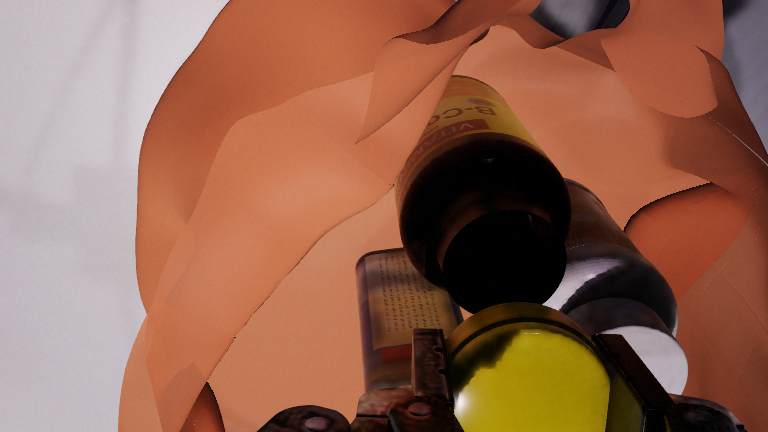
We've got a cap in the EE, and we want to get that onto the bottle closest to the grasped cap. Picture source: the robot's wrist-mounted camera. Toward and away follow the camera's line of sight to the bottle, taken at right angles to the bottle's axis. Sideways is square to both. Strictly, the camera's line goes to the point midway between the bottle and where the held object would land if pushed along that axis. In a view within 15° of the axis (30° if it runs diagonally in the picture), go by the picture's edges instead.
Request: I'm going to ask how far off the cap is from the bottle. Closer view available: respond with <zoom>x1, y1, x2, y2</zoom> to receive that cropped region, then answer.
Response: <zoom>270, 52, 650, 432</zoom>
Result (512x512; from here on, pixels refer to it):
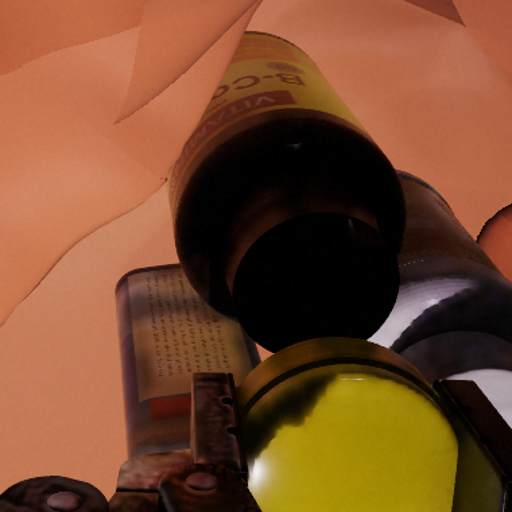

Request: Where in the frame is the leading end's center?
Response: (332, 440)

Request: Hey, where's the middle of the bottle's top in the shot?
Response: (316, 289)

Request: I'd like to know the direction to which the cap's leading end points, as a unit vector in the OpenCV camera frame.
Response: [0.02, -0.25, 0.97]

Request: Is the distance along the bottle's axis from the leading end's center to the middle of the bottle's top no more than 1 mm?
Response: No

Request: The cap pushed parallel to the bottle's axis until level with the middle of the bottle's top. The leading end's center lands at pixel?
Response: (312, 384)

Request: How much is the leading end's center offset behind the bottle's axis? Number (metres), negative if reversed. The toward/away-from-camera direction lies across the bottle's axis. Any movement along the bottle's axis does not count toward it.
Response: 0.020

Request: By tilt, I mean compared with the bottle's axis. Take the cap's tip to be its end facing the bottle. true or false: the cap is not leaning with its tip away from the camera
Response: false

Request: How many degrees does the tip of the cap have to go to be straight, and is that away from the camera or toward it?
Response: 11.0°, toward the camera
